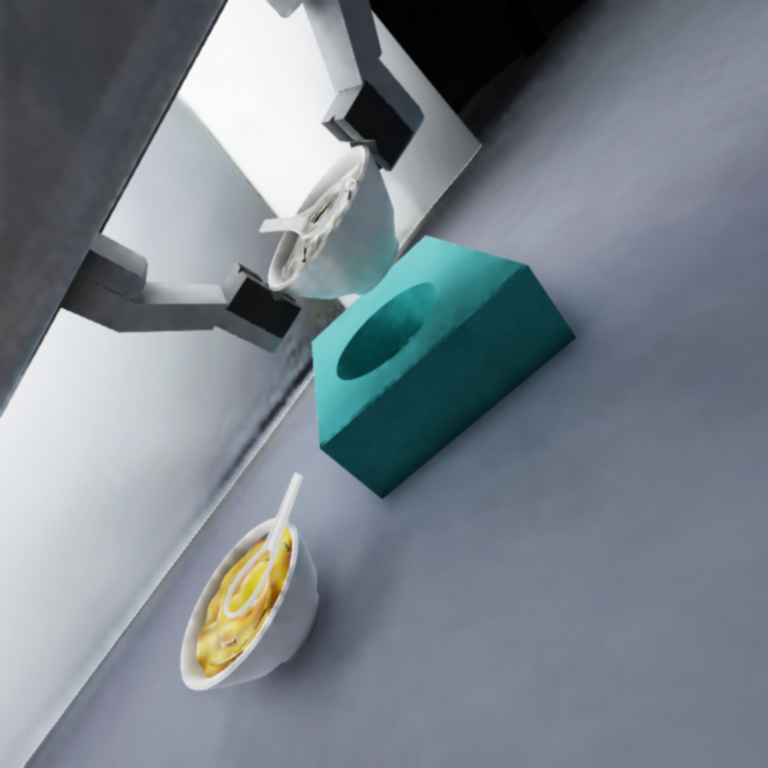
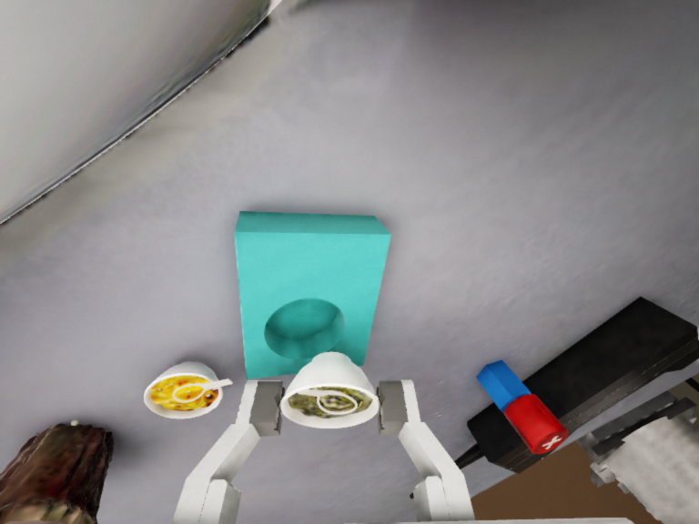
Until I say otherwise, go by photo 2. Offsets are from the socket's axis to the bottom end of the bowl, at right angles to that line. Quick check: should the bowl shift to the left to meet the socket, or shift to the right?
It should shift to the left.
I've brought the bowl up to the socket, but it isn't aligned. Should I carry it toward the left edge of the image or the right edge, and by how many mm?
The left edge, 9.4 mm
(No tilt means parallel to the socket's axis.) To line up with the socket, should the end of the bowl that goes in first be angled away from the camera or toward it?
away
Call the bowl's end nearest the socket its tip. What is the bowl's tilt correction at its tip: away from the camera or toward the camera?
The tip needs 8° away from the camera.
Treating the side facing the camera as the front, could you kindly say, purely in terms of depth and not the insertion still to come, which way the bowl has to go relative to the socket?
Toward the front
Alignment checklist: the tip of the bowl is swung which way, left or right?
right
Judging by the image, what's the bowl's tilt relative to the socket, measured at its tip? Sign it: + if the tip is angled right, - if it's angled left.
13°
